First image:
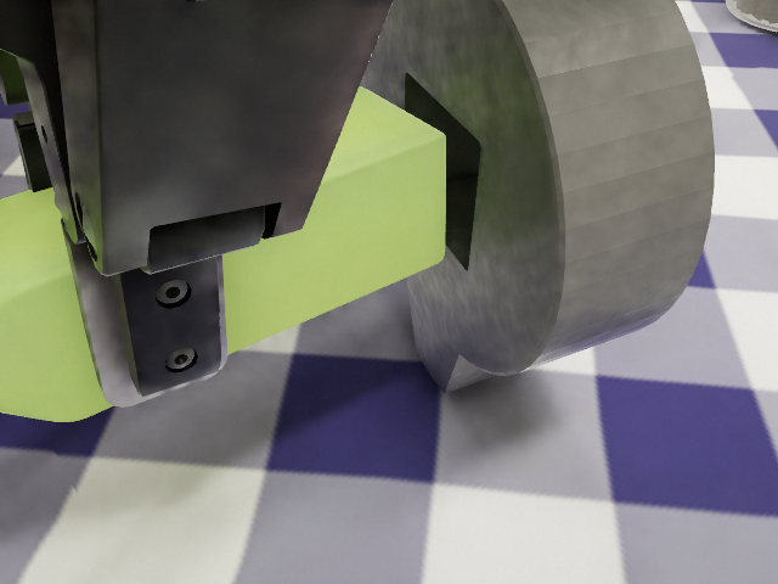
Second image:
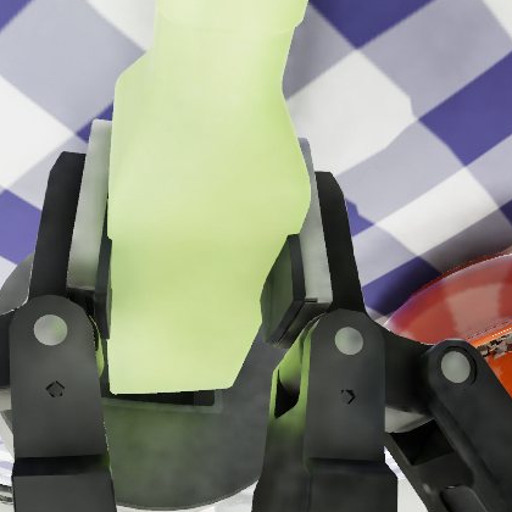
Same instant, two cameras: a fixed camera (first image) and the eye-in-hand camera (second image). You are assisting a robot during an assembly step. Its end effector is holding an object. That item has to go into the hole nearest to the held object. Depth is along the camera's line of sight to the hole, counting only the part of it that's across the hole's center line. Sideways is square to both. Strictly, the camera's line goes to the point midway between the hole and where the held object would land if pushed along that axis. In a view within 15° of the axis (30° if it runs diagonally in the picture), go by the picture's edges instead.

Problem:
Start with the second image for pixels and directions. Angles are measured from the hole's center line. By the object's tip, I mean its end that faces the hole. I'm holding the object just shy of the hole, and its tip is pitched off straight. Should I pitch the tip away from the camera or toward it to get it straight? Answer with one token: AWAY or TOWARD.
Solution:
TOWARD
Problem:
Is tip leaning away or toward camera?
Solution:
away
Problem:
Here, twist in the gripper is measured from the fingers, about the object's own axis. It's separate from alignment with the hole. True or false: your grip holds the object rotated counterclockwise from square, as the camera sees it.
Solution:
True
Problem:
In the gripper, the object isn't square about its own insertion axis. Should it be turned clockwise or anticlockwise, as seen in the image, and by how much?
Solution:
clockwise, 6°
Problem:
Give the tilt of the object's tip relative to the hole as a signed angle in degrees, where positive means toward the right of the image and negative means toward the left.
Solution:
+8°
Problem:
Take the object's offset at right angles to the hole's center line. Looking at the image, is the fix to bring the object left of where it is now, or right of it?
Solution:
The fix is to bring it left.
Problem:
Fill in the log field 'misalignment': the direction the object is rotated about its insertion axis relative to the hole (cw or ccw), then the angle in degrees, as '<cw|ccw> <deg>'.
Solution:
ccw 5
